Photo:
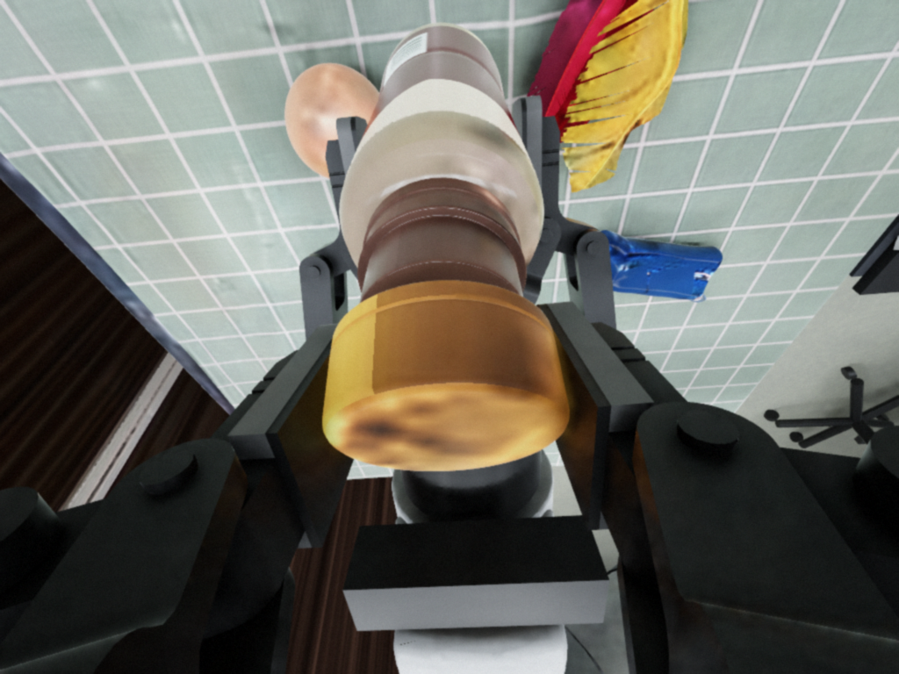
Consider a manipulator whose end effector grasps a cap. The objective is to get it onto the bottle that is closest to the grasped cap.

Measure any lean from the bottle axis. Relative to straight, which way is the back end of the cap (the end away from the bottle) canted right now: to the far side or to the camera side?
Far side

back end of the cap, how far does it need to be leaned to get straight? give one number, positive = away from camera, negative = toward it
-9°

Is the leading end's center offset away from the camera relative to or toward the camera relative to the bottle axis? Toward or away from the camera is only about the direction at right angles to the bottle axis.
Toward

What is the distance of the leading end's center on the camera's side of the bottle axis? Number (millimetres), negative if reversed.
2

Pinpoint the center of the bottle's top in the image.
(442, 331)

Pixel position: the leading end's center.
(443, 353)

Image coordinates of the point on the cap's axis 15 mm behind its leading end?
(447, 431)

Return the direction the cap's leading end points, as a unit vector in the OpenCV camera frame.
[-0.05, -0.82, 0.56]

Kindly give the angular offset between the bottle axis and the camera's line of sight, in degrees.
45°

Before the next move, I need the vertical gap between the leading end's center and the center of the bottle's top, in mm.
8 mm

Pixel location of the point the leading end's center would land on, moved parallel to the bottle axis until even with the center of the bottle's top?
(443, 323)

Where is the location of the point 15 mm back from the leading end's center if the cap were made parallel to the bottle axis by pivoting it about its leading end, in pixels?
(445, 424)
